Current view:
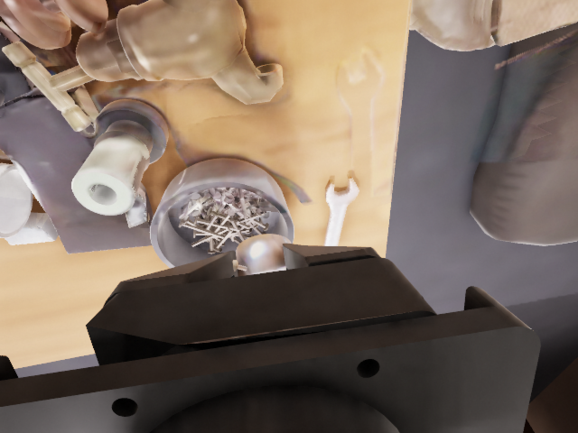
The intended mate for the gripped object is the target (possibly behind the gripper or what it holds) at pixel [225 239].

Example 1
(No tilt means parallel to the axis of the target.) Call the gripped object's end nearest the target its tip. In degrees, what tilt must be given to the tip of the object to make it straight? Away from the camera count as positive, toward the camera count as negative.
+12°
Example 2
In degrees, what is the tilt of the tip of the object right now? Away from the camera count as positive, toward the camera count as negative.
-12°
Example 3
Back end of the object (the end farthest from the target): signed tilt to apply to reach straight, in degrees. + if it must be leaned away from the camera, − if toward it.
-12°
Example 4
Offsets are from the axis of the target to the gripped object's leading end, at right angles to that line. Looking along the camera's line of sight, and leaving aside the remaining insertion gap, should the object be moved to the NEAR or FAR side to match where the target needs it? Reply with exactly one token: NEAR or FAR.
FAR
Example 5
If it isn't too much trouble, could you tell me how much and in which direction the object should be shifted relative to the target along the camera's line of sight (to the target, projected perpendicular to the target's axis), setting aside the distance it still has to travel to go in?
4.8 mm away from the camera
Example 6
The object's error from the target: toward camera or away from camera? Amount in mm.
Toward camera, 4.8 mm.
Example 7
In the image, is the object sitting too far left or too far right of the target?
Right
